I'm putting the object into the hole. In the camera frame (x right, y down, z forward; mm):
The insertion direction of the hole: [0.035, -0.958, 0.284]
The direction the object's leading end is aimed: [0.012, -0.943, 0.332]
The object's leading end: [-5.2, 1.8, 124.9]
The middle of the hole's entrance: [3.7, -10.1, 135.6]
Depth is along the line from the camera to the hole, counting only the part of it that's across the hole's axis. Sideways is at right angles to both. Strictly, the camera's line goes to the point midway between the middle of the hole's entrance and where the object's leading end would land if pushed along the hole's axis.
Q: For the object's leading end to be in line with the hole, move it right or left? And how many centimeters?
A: 0.85 cm right

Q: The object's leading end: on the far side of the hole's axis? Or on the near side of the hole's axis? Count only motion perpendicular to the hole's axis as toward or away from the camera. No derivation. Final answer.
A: Near side

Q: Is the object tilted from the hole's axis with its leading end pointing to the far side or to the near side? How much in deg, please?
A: 3 degrees to the far side

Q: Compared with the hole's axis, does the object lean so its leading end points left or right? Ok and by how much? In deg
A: 1 degree left
